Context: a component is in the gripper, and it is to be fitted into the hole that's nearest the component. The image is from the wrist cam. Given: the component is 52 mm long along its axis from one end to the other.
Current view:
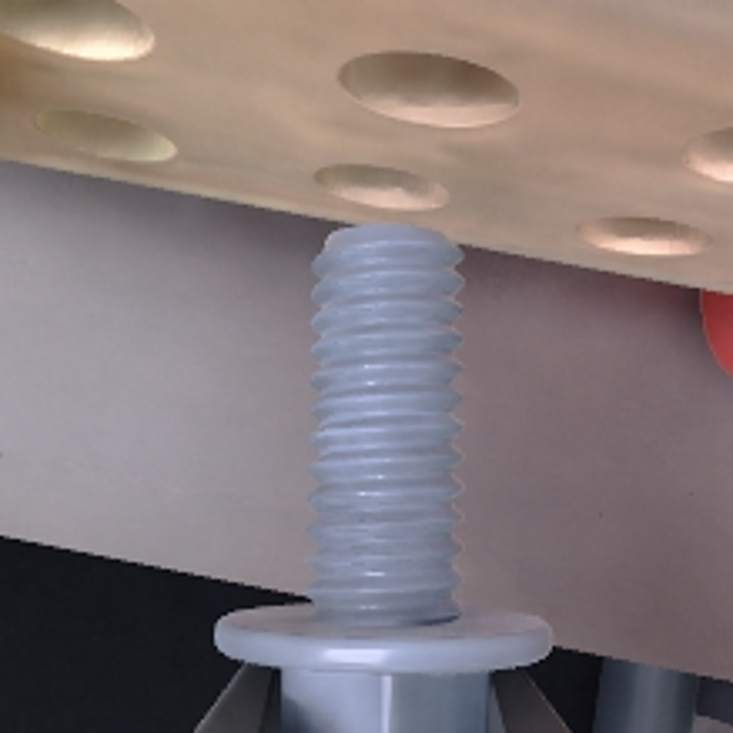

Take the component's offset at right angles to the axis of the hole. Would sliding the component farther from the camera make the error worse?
Yes
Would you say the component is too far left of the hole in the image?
Yes
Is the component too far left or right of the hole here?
left
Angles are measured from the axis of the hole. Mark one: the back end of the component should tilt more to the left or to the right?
left
